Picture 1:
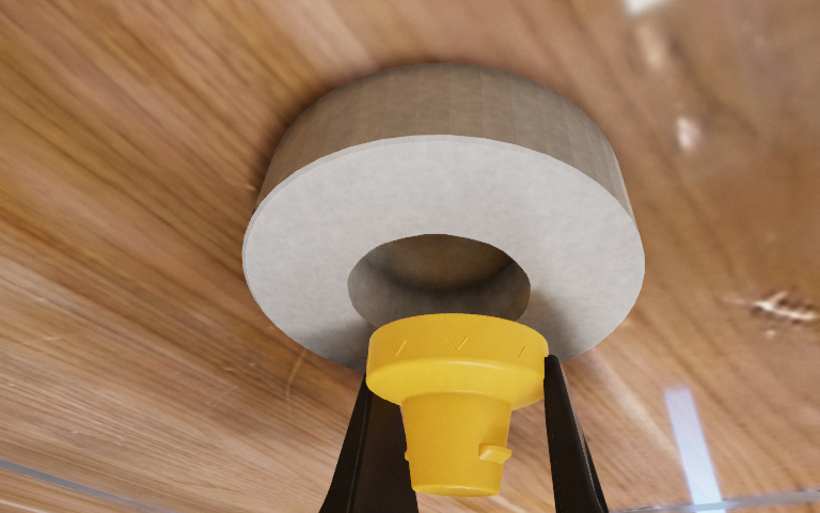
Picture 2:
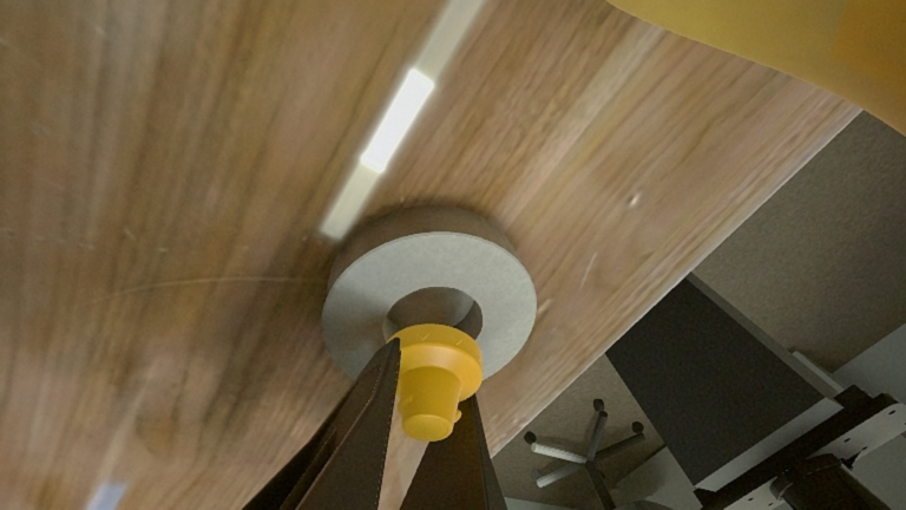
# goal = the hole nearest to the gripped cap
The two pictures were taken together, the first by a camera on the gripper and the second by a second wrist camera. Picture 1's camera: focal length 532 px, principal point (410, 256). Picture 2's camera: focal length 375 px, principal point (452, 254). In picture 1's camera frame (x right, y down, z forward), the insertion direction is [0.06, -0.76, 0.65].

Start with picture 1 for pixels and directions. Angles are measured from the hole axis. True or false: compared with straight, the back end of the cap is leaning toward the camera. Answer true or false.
false

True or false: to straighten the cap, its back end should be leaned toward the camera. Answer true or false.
true

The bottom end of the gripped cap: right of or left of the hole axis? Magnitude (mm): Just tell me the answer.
4.7 mm right

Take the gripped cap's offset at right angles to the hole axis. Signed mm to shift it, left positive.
4.7 mm

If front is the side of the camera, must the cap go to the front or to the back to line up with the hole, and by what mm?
To the front, 4.3 mm.

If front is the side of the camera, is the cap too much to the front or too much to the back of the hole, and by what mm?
Too much to the back, 4.3 mm.
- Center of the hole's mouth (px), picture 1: (437, 296)
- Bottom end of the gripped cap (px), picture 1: (457, 347)
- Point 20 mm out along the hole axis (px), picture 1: (435, 371)
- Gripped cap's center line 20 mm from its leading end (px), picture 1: (456, 438)
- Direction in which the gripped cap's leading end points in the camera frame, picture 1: [0.06, -0.87, 0.48]
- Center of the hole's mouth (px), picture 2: (433, 327)
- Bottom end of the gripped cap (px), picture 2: (432, 357)
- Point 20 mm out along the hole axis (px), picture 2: (440, 362)
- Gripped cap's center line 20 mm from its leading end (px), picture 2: (429, 401)
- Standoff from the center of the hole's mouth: 11.4 mm
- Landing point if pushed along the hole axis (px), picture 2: (429, 337)
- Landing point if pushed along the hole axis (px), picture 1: (457, 307)
